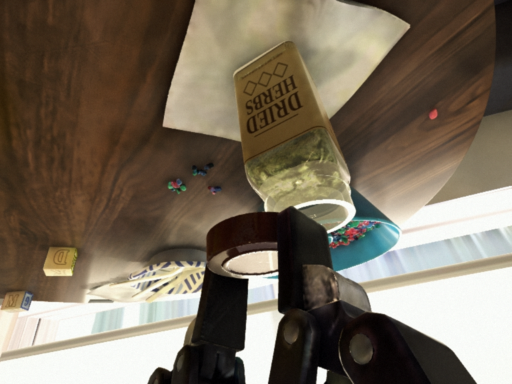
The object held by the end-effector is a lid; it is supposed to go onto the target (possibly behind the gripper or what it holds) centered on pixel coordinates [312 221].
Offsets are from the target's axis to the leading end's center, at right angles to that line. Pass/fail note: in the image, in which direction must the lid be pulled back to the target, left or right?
Right
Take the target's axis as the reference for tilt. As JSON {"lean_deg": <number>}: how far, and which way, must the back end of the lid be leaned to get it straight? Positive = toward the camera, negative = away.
{"lean_deg": -2}
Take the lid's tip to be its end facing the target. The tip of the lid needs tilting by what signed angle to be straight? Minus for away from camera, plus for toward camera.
+2°
